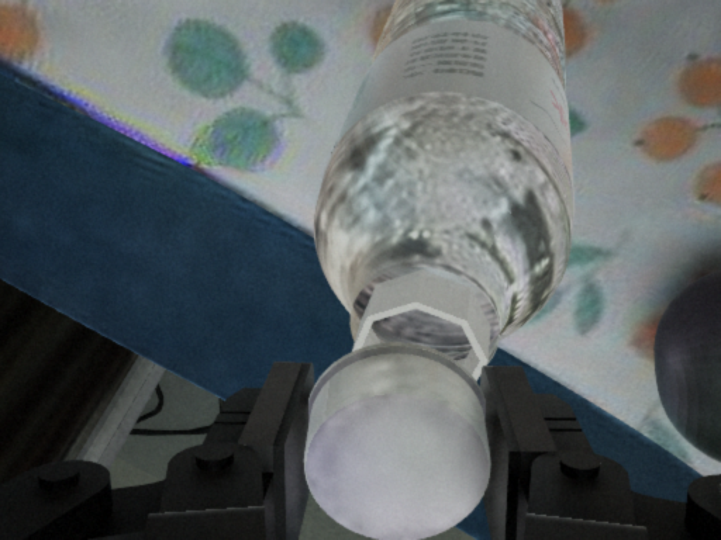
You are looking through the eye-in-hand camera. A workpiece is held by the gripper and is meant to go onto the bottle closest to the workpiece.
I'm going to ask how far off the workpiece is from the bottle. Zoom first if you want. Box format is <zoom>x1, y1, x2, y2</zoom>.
<zoom>290, 190, 640, 540</zoom>
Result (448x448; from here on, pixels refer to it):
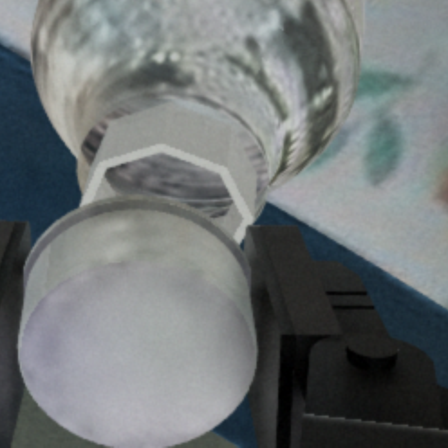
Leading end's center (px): [136, 294]
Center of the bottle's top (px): [164, 215]
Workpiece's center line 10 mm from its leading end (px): [136, 340]
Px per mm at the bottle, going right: 6.8
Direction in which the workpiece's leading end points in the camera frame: [0.04, -0.42, 0.90]
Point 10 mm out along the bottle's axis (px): [156, 260]
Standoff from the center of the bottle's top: 17.4 mm
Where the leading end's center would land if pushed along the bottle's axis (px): [152, 213]
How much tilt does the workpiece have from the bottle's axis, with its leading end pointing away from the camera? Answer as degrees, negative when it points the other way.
+9
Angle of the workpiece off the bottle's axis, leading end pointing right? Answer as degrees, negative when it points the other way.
-6
